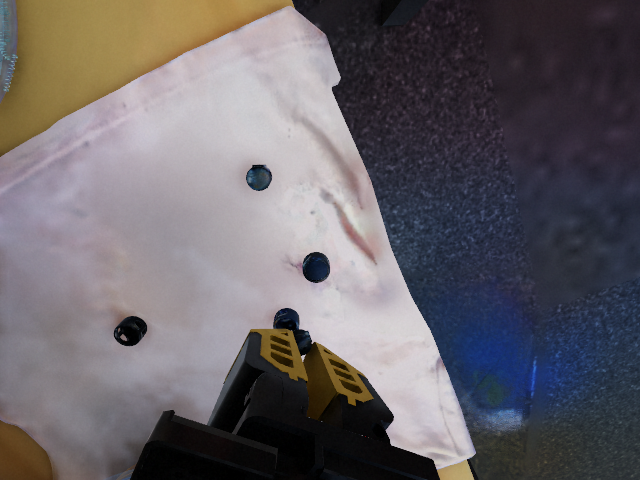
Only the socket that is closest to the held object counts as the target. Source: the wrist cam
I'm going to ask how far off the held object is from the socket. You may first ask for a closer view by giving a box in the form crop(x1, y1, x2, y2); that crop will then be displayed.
crop(250, 280, 350, 380)
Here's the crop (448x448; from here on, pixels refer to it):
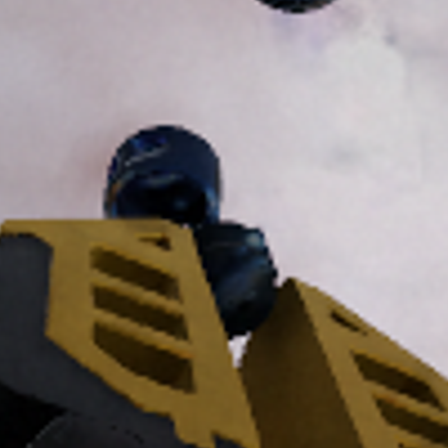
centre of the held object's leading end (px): [222, 266]
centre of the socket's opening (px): [161, 213]
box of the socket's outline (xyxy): [113, 172, 208, 253]
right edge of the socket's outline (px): [209, 216]
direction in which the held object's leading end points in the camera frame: [-0.12, -0.17, 0.98]
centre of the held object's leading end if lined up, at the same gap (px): [155, 264]
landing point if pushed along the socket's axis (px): [225, 215]
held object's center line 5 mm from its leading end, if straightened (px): [221, 291]
